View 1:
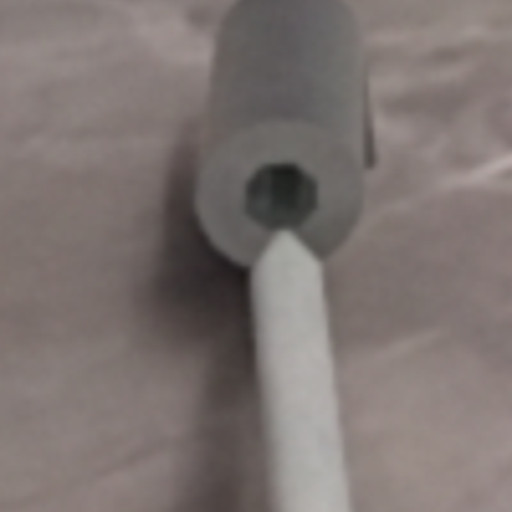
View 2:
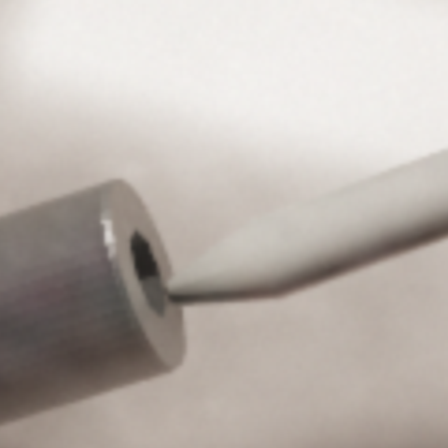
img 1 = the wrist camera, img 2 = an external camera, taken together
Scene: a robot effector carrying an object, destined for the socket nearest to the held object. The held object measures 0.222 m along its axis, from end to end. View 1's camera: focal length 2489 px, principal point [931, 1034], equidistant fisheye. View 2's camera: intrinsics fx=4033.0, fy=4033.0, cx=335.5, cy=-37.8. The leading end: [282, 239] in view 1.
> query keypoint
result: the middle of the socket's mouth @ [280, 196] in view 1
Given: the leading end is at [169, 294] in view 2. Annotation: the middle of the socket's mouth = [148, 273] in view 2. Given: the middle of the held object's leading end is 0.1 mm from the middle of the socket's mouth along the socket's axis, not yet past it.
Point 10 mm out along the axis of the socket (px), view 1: [277, 245]
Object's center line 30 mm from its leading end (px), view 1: [299, 408]
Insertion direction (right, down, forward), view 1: [-0.20, -0.69, 0.69]
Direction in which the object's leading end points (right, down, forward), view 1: [-0.25, -0.70, 0.67]
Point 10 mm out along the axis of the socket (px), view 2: [271, 234]
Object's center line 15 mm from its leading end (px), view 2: [351, 228]
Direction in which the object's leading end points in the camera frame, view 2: [-0.93, 0.35, 0.13]
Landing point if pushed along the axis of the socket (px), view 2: [167, 295]
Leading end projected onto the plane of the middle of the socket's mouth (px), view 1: [282, 238]
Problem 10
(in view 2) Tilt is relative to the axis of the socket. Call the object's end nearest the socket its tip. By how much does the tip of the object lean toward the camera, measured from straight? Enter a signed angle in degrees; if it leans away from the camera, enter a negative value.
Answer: 3°
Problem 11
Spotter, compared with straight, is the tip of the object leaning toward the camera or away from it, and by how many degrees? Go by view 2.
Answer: Toward the camera, 3°
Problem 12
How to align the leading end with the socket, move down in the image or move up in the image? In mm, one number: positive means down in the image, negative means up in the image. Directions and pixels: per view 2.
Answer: -2.0
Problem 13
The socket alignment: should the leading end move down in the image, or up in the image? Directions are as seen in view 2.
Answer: Up
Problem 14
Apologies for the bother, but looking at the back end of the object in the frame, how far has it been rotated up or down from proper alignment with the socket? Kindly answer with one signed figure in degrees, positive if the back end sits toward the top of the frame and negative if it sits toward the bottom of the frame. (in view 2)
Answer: +2°
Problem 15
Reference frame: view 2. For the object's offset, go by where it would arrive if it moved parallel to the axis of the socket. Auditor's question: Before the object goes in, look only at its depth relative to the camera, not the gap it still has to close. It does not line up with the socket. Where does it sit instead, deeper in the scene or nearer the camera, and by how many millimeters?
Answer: Deeper in the scene, 3.7 mm
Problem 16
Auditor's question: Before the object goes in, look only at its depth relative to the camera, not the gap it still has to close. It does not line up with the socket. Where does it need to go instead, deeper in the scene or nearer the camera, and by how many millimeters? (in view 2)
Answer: Nearer the camera, 3.7 mm
